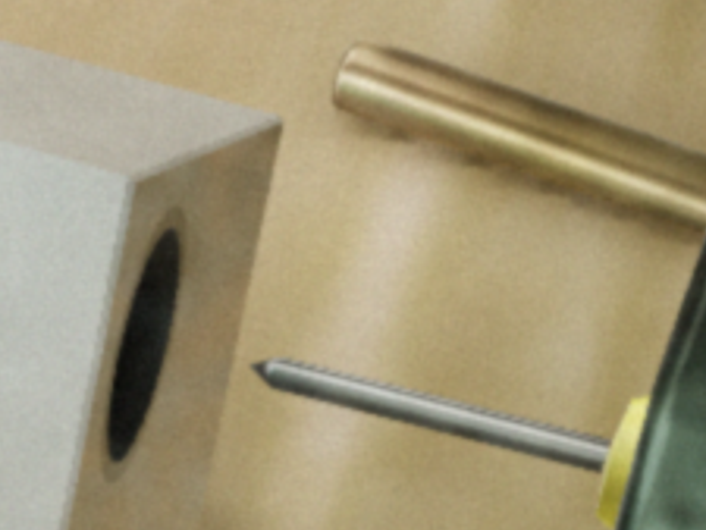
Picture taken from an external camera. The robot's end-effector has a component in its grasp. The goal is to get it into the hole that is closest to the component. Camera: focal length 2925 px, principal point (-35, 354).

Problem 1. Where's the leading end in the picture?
(247, 365)
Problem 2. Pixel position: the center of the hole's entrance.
(144, 346)
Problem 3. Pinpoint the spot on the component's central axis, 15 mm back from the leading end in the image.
(442, 415)
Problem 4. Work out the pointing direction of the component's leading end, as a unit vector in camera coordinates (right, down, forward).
[-0.88, -0.23, 0.40]
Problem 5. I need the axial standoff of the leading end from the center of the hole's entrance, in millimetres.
8.8
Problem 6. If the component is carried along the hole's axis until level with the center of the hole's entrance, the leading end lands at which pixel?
(139, 332)
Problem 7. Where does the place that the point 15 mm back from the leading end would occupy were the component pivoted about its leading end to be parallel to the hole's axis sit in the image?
(441, 425)
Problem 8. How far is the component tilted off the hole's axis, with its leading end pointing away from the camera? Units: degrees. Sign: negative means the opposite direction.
2
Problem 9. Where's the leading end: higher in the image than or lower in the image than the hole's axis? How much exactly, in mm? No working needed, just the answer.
0.9 mm higher
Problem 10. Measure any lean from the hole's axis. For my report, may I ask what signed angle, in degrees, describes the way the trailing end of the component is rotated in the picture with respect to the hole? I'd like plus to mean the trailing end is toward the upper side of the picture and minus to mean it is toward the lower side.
+3°
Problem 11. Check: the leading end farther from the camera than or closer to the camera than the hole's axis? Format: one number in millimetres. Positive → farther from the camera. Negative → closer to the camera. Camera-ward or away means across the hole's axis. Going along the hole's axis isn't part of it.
-2.1
